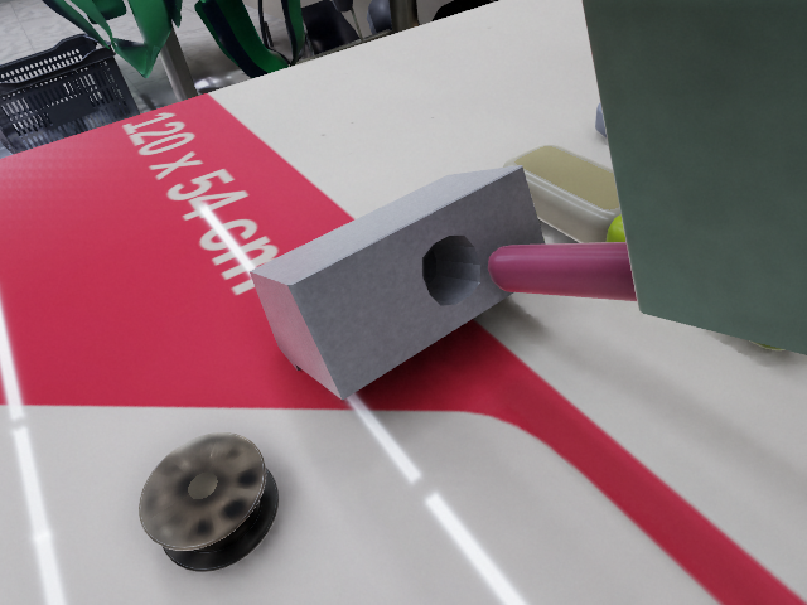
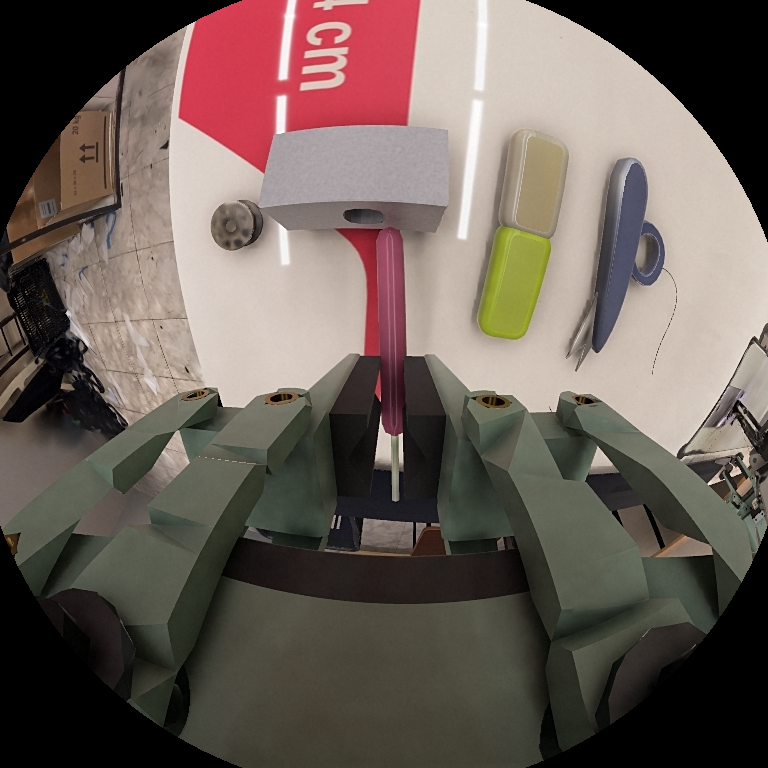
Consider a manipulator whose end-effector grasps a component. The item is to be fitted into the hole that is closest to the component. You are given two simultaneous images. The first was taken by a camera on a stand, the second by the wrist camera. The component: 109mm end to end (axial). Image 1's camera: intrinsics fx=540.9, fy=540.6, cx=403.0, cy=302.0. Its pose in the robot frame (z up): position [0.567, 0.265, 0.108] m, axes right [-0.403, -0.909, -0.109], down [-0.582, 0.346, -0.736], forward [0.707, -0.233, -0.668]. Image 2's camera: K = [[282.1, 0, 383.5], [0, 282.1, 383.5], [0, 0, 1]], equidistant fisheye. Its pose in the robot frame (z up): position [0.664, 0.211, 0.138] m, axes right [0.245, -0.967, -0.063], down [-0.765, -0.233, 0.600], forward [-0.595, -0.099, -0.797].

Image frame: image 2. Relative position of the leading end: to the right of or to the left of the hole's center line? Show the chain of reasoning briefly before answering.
Leading end at (389, 227), hole at (364, 216)
Gap along the axis ≈ 2.9 mm
Pushed straight in, it lands at (390, 221)
Its miss has a component of 26.2 px right
Scale that way ≈ 2.7 px/mm
Offset = 26.2 / 2.7 = 9.7 mm
Answer: right
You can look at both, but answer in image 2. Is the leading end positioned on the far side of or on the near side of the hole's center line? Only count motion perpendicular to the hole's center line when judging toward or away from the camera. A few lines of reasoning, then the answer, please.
Image 2: leading end at (389, 227), hole at (364, 216)
Image 1: leading end at (495, 267), hole at (452, 270)
Let g be the gap along the axis, d the offset away from image 2's camera, and s the offset to the right in image 2
s ≈ 9.7 mm
In image 2 it looks 3.5 mm out along the axis: 0.93 g + 0.38 d - 0.02 s = 3.5
In image 1 it looks -2.1 mm across the axis (down is positive): 0.89 d - 0.46 s = -2.1
Solving: g = 2.9 mm, d = 2.7 mm
Answer: far side
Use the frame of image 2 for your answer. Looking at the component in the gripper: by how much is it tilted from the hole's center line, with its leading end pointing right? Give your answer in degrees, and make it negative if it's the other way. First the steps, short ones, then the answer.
Leading end at (389, 227)
50 mm back along its center line: (393, 359)
If it were straight, that would be at (380, 358)
The difference has a component of 12.1 px right
At about 2.71 px/mm, that's 12.1 / 2.71 = 4.5 mm
Its rear end leans asin(4.5 / 50) = 5° that way, so its leading end points left
Answer: -5
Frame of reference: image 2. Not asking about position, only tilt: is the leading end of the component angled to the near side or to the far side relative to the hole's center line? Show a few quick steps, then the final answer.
If it were straight, the component would be seen about 70° from end-on
It's seen about 68° from end-on
Its rear end leans 70 - 68 = 2° to the near side, so its leading end points to the far side
Answer: far side
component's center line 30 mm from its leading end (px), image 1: (605, 270)
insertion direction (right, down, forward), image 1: [-0.48, -0.13, 0.87]
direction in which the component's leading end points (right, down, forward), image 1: [-0.54, -0.07, 0.84]
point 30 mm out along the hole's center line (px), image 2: (358, 294)
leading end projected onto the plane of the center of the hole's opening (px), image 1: (487, 266)
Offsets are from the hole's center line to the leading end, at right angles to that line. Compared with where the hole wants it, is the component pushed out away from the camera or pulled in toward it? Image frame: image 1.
Pushed out
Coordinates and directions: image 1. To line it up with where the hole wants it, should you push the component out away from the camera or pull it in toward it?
Pull in
